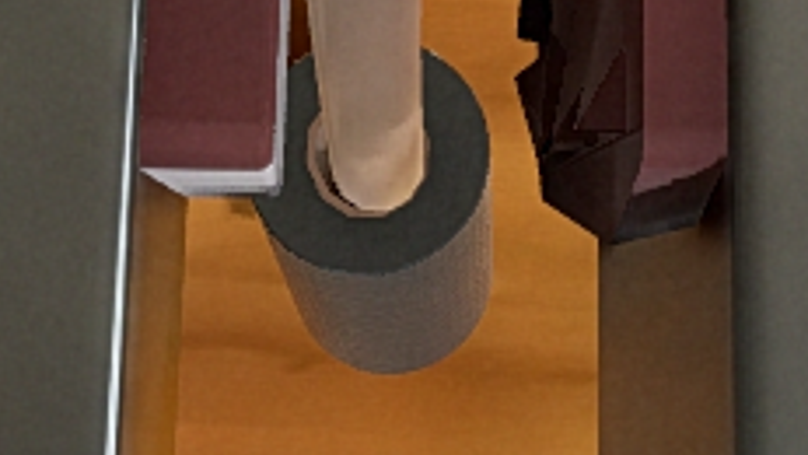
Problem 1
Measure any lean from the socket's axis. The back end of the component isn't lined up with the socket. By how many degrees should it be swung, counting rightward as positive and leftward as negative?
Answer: -2°
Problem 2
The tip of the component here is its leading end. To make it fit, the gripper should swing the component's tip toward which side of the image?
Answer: Right
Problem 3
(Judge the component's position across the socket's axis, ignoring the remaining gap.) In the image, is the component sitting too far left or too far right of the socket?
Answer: Right
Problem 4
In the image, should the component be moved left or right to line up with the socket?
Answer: Left
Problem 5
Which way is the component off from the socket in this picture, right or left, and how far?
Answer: Right, 0.7 mm
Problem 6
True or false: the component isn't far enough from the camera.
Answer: True
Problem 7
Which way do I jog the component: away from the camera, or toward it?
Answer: away
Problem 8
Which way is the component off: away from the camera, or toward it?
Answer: toward
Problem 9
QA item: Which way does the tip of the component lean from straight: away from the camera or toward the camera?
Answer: The tip leans 2° away from the camera.
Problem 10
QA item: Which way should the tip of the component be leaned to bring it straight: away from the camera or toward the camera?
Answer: The tip should be leaned 2° toward the camera.
